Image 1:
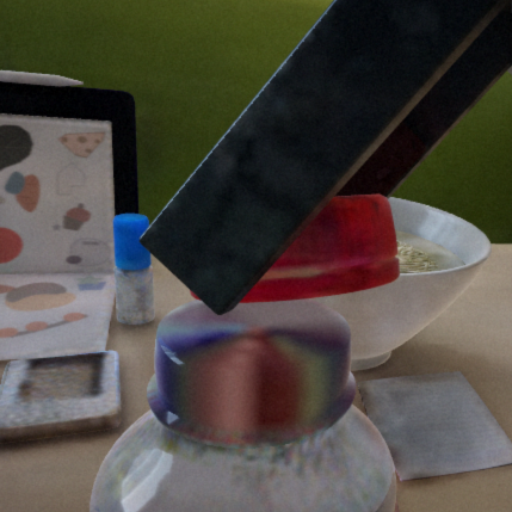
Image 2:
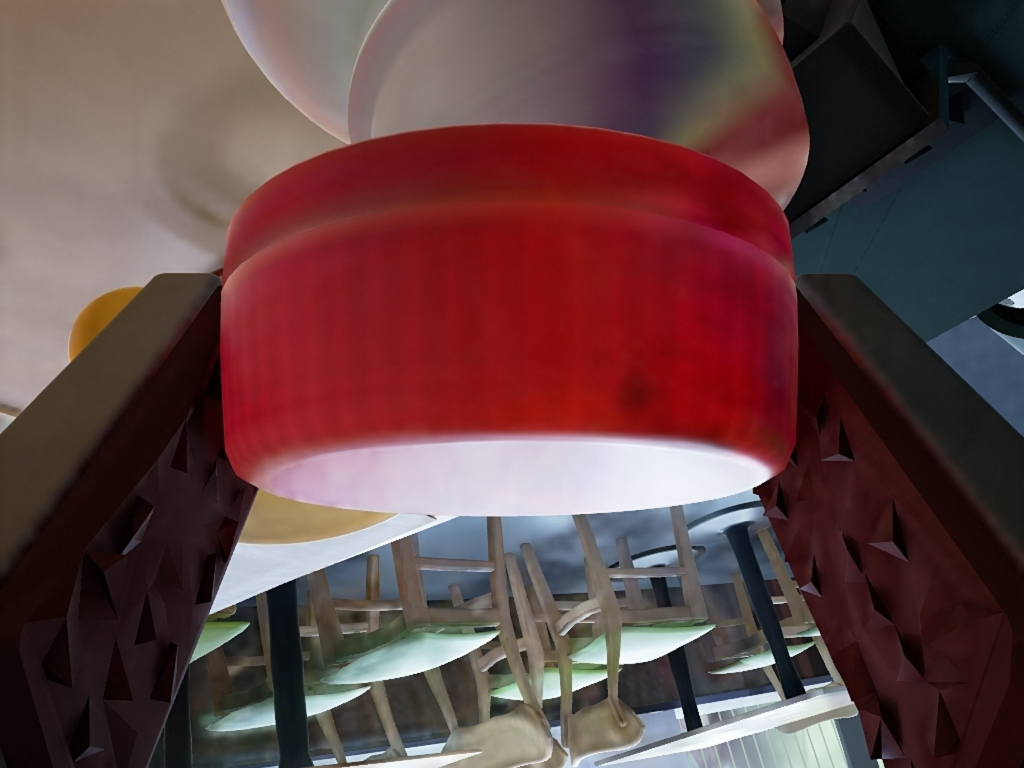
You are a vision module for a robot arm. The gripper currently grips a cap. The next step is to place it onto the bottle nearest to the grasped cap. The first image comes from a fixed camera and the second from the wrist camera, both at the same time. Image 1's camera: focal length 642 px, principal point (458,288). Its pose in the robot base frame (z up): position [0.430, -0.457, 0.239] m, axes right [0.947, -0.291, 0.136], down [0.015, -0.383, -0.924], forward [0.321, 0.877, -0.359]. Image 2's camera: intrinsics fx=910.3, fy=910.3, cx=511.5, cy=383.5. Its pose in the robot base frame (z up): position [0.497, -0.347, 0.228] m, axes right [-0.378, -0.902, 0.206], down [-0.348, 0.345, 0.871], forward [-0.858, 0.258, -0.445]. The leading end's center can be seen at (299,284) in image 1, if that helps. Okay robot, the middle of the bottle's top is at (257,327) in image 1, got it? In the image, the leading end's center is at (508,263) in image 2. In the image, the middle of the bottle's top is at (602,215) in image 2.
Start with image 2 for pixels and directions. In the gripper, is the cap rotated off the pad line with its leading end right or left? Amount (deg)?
0°

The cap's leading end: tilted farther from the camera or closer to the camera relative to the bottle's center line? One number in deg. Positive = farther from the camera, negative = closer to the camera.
-10

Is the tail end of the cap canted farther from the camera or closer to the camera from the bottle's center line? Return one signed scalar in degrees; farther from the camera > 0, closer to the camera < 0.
10

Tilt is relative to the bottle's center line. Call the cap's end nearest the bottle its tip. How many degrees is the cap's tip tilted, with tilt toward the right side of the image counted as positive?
13°

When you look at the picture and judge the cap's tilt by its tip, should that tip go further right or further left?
The tip should go further left.

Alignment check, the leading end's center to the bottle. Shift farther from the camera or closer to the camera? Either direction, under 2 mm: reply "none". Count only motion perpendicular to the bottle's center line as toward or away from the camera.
Farther

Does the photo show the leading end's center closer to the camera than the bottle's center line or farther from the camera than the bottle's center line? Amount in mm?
6.5 mm closer

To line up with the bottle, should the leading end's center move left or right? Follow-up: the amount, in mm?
8.3 mm right

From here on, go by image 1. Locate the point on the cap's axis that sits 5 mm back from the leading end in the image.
(296,260)

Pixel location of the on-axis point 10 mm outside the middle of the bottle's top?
(259,279)

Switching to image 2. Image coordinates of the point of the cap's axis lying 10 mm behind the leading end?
(509,390)

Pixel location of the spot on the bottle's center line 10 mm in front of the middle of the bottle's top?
(633,313)

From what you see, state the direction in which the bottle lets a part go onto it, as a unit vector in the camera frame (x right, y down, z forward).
[-0.21, -0.87, 0.45]

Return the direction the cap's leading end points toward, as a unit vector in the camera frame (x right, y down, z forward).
[-0.01, -0.97, 0.25]

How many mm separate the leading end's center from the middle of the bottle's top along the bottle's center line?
6.3 mm

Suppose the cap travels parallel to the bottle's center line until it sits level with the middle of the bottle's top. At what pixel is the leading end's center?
(492,198)

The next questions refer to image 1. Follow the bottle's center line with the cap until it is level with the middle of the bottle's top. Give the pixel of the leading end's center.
(297,312)
